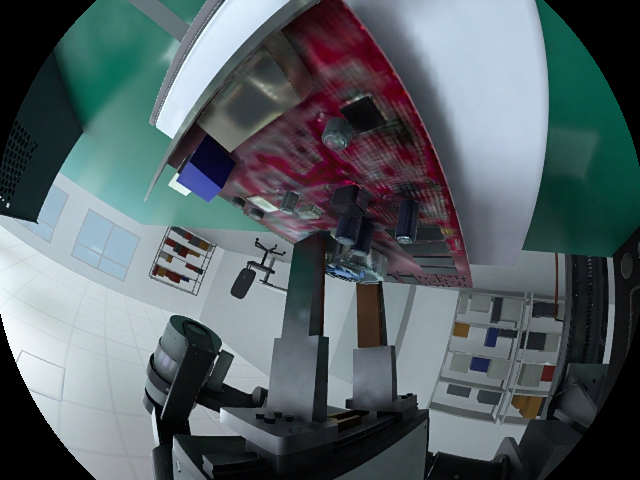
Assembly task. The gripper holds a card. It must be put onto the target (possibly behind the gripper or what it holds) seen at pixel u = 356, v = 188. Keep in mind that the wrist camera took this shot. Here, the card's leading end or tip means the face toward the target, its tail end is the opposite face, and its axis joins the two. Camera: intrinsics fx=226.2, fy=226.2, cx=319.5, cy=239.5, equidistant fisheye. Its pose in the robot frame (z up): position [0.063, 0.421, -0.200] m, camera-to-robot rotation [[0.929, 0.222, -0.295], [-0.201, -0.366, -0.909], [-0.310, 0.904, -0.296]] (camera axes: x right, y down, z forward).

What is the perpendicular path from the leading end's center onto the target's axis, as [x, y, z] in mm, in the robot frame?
[1.6, 16.9, 0.0]
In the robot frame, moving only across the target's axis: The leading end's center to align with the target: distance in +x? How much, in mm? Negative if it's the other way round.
2
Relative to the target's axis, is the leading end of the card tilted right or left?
left
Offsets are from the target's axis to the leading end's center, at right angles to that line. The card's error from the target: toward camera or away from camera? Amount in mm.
Away from camera, 17 mm.
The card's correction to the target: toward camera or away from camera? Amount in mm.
Toward camera, 17 mm.
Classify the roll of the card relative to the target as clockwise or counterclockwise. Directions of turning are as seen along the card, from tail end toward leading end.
counterclockwise
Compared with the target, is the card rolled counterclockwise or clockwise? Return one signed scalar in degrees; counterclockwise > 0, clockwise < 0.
3.0
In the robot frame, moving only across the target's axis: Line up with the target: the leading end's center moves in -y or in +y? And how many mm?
17 mm +y
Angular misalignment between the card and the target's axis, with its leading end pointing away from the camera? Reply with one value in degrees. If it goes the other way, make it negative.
0.9
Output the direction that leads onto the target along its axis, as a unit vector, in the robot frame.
[0.00, 0.00, -1.00]
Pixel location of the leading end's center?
(347, 232)
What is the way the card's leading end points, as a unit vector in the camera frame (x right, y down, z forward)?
[0.27, -0.91, 0.31]
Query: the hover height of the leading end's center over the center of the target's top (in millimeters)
14
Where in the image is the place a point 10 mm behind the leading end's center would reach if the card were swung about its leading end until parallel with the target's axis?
(341, 252)
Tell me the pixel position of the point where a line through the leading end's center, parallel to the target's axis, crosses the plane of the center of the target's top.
(355, 207)
